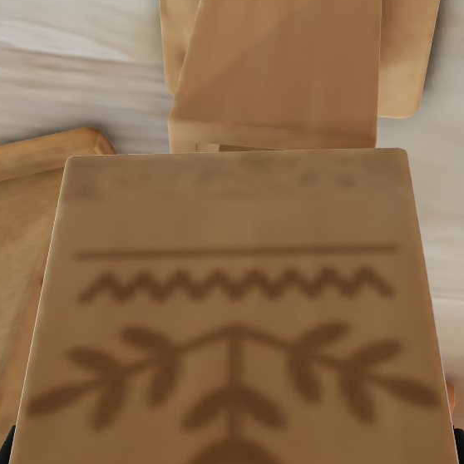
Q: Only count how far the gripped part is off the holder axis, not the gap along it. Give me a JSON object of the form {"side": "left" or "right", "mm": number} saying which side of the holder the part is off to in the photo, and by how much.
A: {"side": "left", "mm": 2.3}
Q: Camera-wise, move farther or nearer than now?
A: Farther
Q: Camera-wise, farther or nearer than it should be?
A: Nearer
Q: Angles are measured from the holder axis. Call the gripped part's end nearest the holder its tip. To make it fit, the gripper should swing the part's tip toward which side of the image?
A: Right
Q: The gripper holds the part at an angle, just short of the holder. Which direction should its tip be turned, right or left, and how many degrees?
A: Right, 6.9 degrees
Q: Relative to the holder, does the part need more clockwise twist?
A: Yes.
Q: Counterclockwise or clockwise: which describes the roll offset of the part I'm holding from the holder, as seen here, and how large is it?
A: Counterclockwise, 3.1°.
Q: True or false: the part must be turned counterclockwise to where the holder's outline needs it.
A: False
